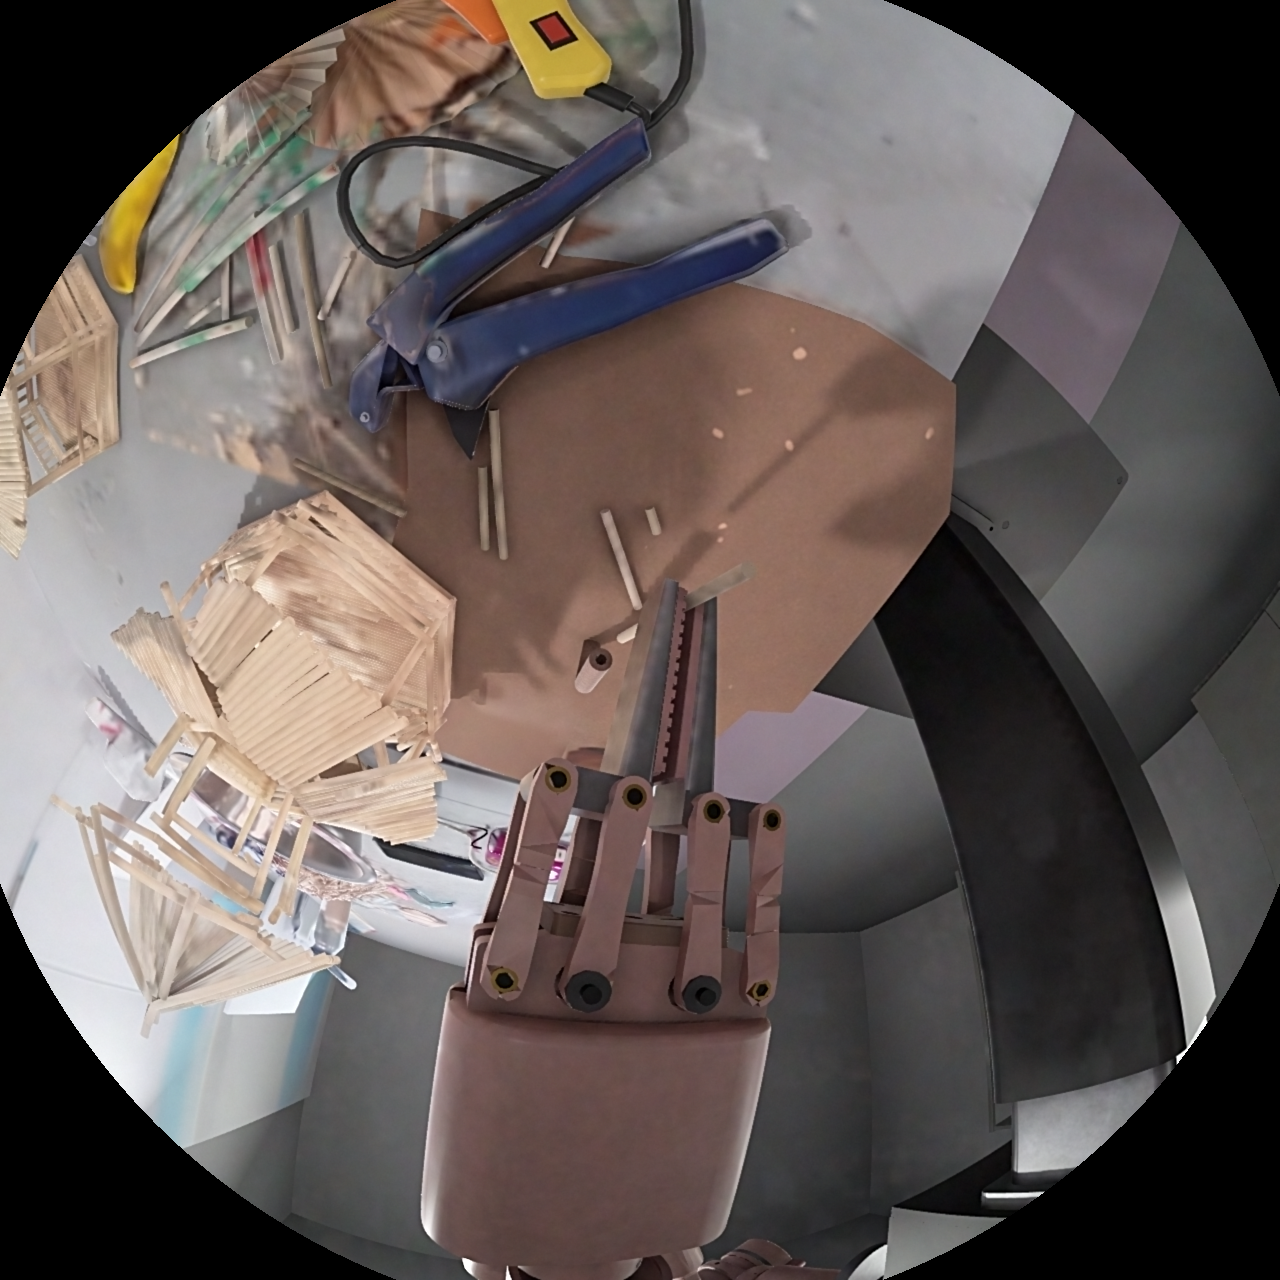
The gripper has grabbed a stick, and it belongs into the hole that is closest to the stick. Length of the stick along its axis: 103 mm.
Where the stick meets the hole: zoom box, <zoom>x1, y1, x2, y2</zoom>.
<zoom>560, 600, 660, 700</zoom>
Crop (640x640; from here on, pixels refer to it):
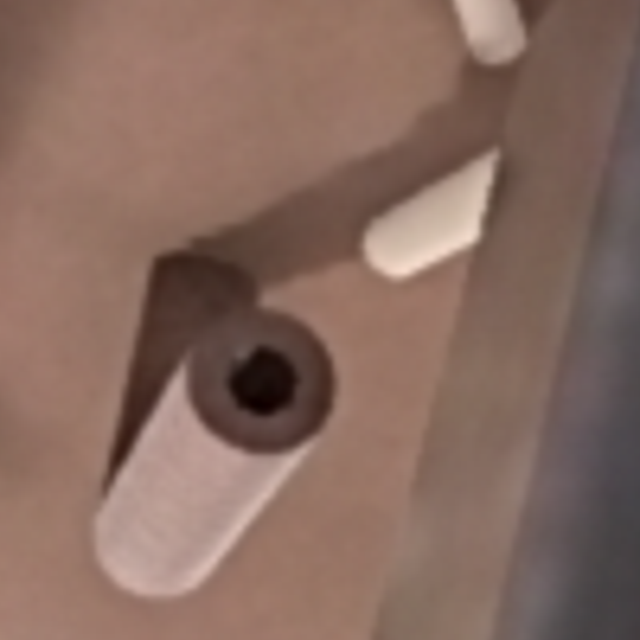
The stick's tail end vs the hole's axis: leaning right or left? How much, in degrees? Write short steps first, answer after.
Leading end at (395, 244)
10 mm back along its center line: (440, 220)
If it were straight, that would be at (428, 199)
The difference has a component of 12.6 px right
At about 15.0 px/mm, that's 12.6 / 15.0 = 0.8 mm
Its tail end leans asin(0.8 / 10) = 5° that way, so its leading end points left
So: 5° right
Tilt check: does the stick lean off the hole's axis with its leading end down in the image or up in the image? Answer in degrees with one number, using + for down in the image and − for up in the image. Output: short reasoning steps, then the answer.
Leading end at (395, 244)
10 mm back along its center line: (440, 220)
If it were straight, that would be at (428, 199)
The difference has a component of 19.2 px down in the image
At about 14.56 px/mm, that's 19.2 / 14.56 = 1.3 mm
Its tail end leans asin(1.3 / 10) = 7° that way, so its leading end points up in the image
So: -7
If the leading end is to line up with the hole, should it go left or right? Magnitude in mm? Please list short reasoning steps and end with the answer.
Leading end at (395, 244), hole at (261, 380)
Gap along the axis ≈ 12.8 mm
Pushed straight in, it lands at (357, 297)
Its miss has a component of 93.6 px right
Scale that way ≈ 13.73 px/mm
Offset = 93.6 / 13.73 = 6.8 mm
So: 6.8 mm left
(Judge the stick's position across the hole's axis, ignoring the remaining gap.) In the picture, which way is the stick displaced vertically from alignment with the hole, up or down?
Up
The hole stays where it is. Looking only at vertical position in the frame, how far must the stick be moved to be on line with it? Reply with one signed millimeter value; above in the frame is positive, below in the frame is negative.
-6.7 mm
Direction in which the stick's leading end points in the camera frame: [-0.33, 0.16, 0.93]
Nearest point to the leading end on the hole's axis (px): (295, 332)
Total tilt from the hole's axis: 9°
